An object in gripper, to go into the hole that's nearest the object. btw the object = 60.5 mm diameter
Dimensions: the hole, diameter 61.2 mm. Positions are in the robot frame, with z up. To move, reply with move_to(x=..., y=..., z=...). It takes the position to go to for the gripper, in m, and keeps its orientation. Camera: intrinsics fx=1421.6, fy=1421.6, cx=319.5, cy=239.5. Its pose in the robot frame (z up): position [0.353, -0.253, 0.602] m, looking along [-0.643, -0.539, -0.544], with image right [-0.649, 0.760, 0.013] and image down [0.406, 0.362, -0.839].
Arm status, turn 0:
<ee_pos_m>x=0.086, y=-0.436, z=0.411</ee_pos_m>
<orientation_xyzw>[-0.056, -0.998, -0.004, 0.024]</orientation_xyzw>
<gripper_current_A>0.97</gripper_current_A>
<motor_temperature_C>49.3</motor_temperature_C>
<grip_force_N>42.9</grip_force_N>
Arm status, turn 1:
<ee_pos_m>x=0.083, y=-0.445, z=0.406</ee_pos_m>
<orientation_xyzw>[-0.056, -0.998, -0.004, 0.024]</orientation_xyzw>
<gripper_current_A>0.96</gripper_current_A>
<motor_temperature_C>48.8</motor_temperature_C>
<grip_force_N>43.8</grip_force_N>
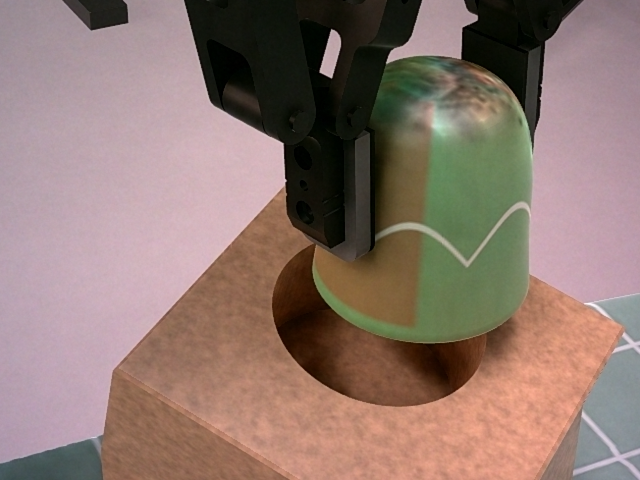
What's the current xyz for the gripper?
x=0.083, y=-0.445, z=0.406
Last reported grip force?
43.8 N
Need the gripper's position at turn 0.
x=0.086, y=-0.436, z=0.411
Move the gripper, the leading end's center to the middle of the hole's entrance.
move_to(x=0.096, y=-0.449, z=0.397)
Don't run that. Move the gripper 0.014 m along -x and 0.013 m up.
move_to(x=0.069, y=-0.445, z=0.419)
